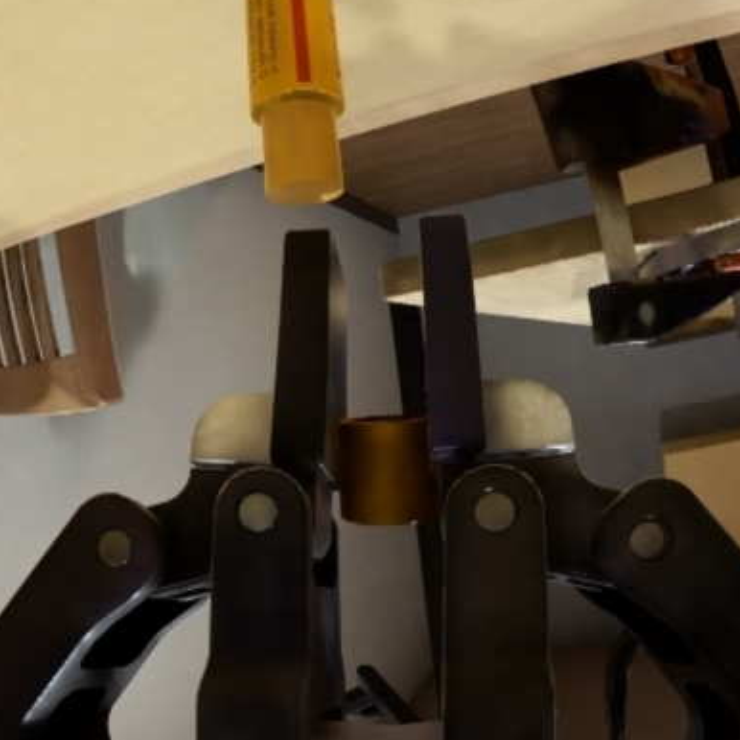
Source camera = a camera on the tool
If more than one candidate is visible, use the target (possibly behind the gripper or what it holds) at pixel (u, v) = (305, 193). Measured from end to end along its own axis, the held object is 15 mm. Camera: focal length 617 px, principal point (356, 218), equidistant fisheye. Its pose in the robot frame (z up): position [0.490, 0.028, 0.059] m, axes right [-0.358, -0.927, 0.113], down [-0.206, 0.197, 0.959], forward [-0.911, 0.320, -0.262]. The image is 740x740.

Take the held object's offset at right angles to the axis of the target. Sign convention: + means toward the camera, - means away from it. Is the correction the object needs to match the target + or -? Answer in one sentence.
The correction is +.
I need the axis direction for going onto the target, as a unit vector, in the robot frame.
[0.00, 0.00, -1.00]
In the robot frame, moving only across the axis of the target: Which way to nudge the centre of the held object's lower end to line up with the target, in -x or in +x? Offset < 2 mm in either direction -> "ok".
+x
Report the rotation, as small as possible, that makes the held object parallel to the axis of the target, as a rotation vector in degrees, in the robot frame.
[4, -1, 0]
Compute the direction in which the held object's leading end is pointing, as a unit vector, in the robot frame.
[-0.02, -0.07, -1.00]
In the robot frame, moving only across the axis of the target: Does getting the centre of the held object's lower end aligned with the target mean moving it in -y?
no
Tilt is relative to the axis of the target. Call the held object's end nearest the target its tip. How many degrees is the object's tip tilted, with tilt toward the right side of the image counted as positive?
4°
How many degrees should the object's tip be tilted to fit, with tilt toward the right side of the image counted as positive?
-4°
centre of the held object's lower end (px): (386, 418)
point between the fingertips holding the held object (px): (381, 256)
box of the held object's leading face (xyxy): [336, 414, 436, 422]
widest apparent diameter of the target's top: 78 px
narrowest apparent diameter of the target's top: 24 px
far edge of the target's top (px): (308, 204)
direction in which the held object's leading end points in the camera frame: [-0.04, -0.97, 0.26]
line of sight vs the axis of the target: 72°
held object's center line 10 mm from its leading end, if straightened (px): (394, 481)
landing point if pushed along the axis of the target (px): (360, 202)
